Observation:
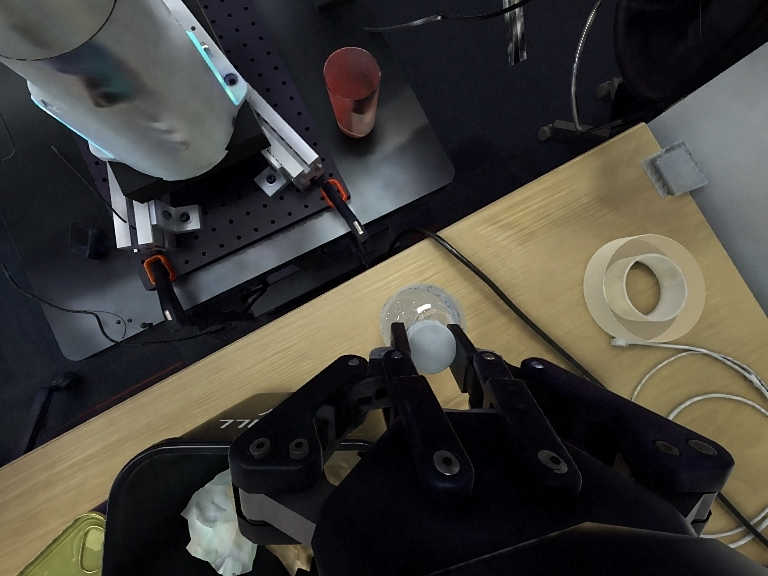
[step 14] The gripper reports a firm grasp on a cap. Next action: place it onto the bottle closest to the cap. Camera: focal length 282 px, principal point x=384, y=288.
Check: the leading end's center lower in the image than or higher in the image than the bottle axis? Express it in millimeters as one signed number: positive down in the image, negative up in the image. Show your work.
Leading end at x=426, y=344, bottle at x=436, y=328
Gap along the axis ≈ 8.3 mm
Pushed straight on, it lands at x=424, y=342
Its miss has a component of 13.4 px down in the image
Scale that way ≈ 1.7 px/mm
Offset = 13.4 / 1.7 = 7.9 mm
=> 7.9
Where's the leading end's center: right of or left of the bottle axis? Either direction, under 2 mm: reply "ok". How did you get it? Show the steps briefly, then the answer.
Leading end at x=426, y=344, bottle at x=436, y=328
Gap along the axis ≈ 8.3 mm
Pushed straight on, it lands at x=424, y=342
Its miss has a component of 12.6 px left
Scale that way ≈ 1.68 px/mm
Offset = 12.6 / 1.68 = 7.5 mm
=> Left
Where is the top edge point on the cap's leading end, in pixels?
x=426, y=318
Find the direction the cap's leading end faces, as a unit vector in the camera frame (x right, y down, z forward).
[-0.04, 0.00, 1.00]
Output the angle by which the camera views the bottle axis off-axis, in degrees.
13°
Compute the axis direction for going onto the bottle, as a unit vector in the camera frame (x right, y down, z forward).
[-0.03, 0.08, 1.00]
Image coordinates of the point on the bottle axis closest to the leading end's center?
x=439, y=329
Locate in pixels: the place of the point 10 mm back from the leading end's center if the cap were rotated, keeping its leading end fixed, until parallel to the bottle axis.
x=430, y=346
